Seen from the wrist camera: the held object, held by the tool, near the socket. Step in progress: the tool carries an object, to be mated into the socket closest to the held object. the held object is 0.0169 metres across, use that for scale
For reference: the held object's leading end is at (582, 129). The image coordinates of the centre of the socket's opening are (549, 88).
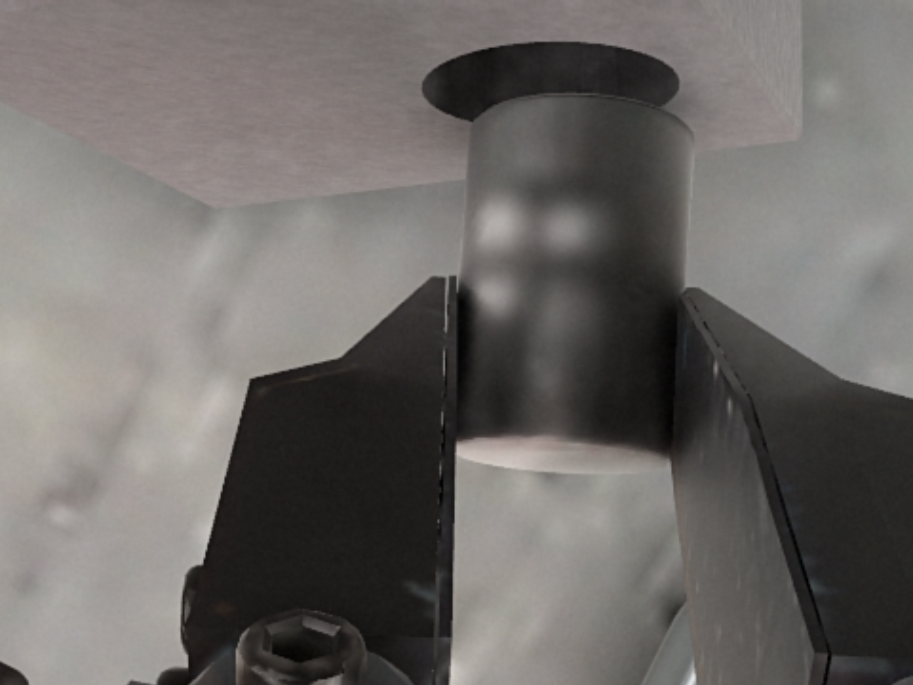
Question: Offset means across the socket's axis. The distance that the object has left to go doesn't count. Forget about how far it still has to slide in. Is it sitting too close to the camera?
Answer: No

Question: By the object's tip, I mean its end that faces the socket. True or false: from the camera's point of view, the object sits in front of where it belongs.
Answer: False

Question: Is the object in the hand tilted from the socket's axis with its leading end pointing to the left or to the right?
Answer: Right

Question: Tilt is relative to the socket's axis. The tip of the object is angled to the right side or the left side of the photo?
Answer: It is angled to the right side.

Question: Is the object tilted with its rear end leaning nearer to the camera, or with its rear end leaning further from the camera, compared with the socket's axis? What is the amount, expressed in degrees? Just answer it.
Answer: 1° nearer
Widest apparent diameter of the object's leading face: 225 px
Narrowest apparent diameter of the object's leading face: 74 px
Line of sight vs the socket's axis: 71°
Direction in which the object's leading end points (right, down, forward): [0.08, -0.99, 0.08]
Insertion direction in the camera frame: [0.01, -1.00, 0.08]
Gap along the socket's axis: 1.2 mm
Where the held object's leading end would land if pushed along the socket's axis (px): (582, 113)
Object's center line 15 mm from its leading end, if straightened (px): (581, 325)
